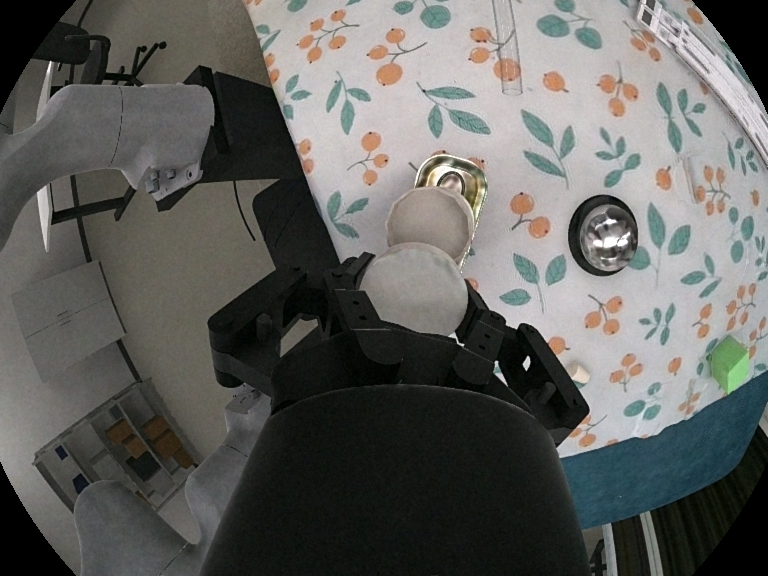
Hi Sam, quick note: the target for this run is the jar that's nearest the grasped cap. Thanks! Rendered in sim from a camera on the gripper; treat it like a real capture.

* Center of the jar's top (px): (427, 230)
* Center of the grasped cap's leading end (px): (412, 292)
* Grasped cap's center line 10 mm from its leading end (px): (413, 300)
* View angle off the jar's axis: 13°
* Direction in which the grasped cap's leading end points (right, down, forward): [0.07, -0.38, 0.92]
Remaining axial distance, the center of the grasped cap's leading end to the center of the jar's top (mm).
Can't tell exactly from nearly end-on: about 0 to 17 mm. A look from the side would settle it.
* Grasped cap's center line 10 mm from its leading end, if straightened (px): (408, 299)
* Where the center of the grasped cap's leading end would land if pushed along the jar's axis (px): (418, 284)
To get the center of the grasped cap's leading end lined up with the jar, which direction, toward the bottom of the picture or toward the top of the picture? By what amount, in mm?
31.2 mm up
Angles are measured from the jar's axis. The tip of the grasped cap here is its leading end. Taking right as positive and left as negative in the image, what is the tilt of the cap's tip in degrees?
-14°
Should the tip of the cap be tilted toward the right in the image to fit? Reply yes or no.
yes
